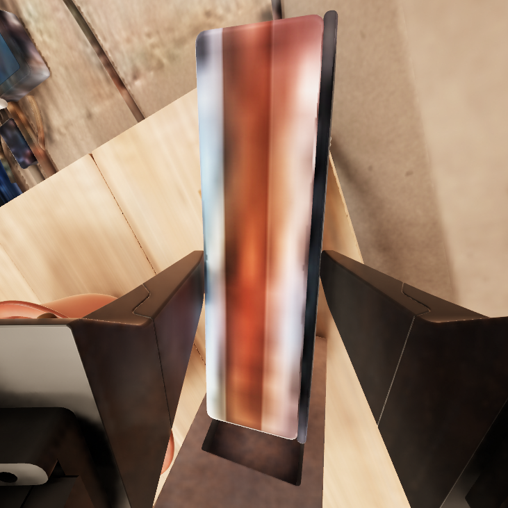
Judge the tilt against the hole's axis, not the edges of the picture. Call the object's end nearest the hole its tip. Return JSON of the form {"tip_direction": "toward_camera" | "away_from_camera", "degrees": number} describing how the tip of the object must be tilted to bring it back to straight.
{"tip_direction": "away_from_camera", "degrees": 11}
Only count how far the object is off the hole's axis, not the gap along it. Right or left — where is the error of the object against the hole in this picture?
Right
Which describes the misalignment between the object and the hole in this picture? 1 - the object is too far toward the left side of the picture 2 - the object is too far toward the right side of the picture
2
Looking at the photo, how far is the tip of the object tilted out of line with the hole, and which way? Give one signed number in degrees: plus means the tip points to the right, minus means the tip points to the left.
6°
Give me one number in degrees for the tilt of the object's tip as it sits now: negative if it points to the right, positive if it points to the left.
-6°
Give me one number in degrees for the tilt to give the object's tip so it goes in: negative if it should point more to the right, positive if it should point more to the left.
+6°
